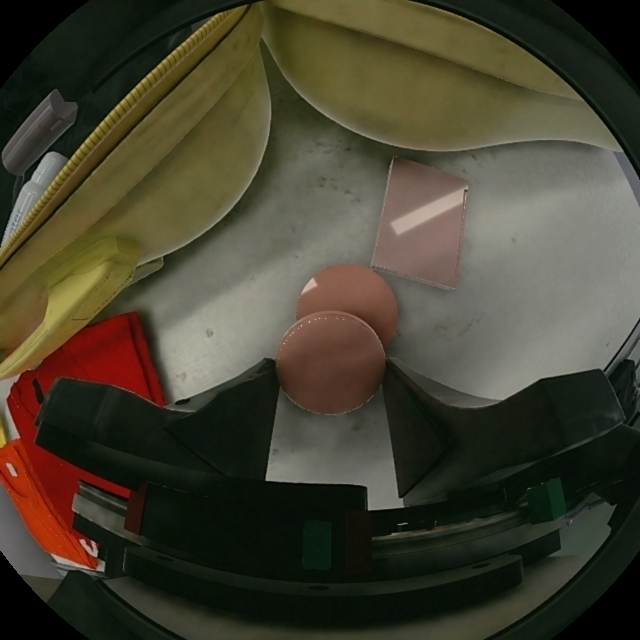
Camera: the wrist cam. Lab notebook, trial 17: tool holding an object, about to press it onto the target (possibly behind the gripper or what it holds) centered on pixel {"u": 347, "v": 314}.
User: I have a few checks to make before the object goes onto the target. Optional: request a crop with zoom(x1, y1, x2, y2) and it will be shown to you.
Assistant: zoom(140, 200, 490, 550)
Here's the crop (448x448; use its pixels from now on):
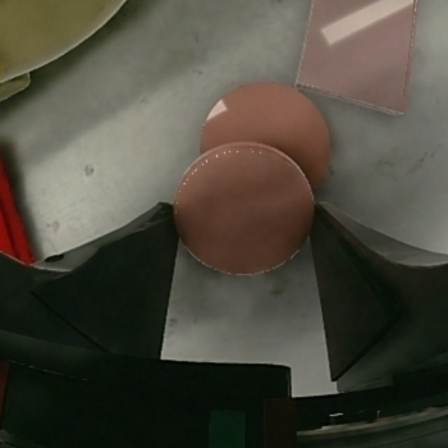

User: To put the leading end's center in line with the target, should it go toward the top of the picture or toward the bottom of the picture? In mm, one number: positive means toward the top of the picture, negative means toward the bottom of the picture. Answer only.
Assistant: 25.4

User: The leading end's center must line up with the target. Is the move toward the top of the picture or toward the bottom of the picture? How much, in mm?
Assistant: Up, 25.4 mm

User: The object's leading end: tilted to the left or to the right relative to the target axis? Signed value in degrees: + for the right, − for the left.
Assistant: -1

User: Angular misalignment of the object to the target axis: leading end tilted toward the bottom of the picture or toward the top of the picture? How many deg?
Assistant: Up, 13 degrees

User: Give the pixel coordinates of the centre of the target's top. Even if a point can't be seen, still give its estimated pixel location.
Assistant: (265, 147)

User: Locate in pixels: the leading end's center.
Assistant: (243, 208)

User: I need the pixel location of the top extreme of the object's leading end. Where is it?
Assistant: (244, 141)

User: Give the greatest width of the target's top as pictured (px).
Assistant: 132 px

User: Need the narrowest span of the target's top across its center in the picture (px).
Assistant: 129 px

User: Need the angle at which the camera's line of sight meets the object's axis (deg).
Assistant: 23 degrees

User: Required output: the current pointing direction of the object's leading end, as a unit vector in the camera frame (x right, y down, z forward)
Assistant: [0.02, -0.25, 0.97]

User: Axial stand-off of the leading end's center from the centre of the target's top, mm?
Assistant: Can't tell exactly when looking along the axis: roughly 0 to 10 mm. A side view would settle it.

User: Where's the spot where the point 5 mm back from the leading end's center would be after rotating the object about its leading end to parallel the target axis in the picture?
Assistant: (243, 210)

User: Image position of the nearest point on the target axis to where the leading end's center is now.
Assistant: (266, 147)

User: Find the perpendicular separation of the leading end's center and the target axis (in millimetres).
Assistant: 27.0 mm
